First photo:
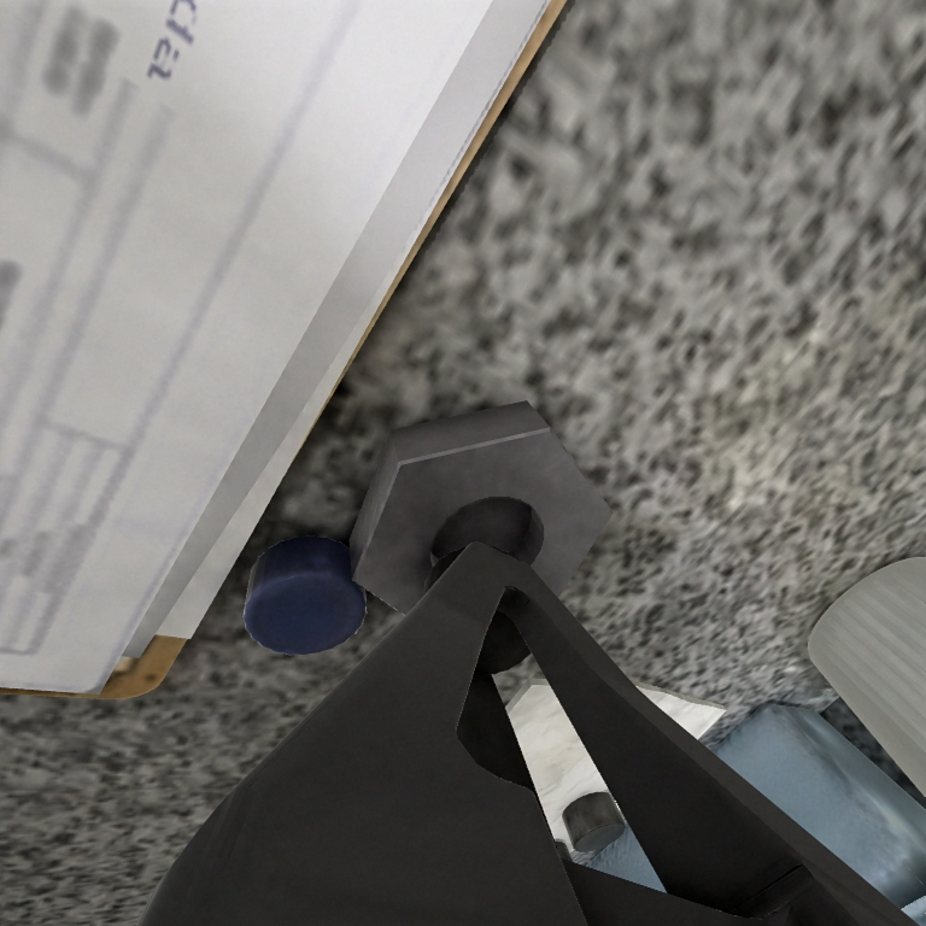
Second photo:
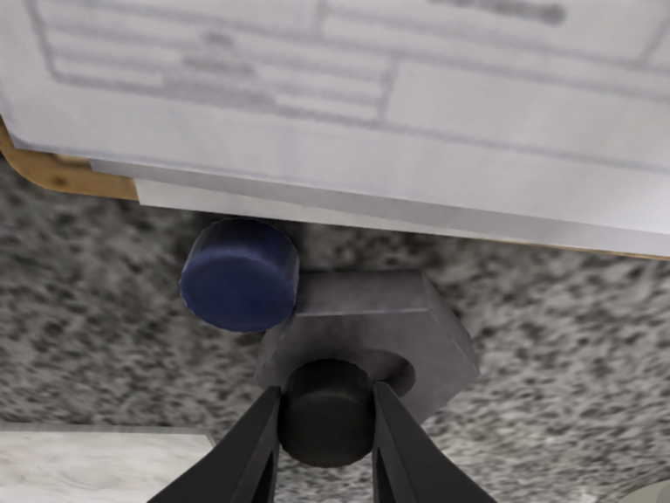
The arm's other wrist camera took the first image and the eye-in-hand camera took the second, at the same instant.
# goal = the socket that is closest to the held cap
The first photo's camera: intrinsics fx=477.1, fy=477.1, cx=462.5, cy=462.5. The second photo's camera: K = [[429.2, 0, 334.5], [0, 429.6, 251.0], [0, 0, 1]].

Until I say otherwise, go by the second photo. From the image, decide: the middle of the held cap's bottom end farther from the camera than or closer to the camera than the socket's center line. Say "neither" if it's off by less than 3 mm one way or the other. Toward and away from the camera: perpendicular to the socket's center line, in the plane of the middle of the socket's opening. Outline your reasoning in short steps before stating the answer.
The second photo: leading end at (328,394), socket at (365,379)
The first photo: leading end at (478,590), socket at (488,546)
Let g be the gap along the axis, d the offset away from the second photo's camera, and s the offset to the right in the second photo
s ≈ -9.7 mm
In the second photo it looks 3.5 mm out along the axis: 0.83 g + 0.55 d + 0.03 s = 3.5
In the first photo it looks -6.0 mm across the axis (right is positive): 0.7 d + 0.71 s = -6.0
Solving: g = 3.7 mm, d = 1.3 mm
So: neither
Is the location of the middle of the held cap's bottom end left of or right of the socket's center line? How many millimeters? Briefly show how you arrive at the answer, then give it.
Leading end at (328,394), socket at (365,379)
Gap along the axis ≈ 3.6 mm
Pushed straight in, it lands at (329,382)
Its miss has a component of 36.1 px left
Scale that way ≈ 3.72 px/mm
Offset = 36.1 / 3.72 = 9.7 mm
So: 9.7 mm left
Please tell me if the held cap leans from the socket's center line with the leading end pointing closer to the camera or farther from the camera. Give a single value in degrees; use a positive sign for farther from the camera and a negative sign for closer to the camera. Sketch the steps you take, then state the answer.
If it were straight, the held cap would be seen about 58° from end-on
It's seen about 43° from end-on
Its rear end leans 58 - 43 = 15° closer to the camera, so its leading end points farther from the camera
So: 15
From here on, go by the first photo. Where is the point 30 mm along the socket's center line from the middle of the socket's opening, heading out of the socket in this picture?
(537,661)
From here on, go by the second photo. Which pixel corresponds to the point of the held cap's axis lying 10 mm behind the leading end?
(327,423)
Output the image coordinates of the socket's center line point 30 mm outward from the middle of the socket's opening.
(370,501)
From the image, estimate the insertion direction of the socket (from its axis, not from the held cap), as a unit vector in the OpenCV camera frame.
[0.02, -0.64, 0.77]
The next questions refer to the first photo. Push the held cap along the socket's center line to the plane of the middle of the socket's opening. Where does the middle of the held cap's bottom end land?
(474,579)
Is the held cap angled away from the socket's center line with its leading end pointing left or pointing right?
Right
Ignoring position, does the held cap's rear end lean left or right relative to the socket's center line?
Left
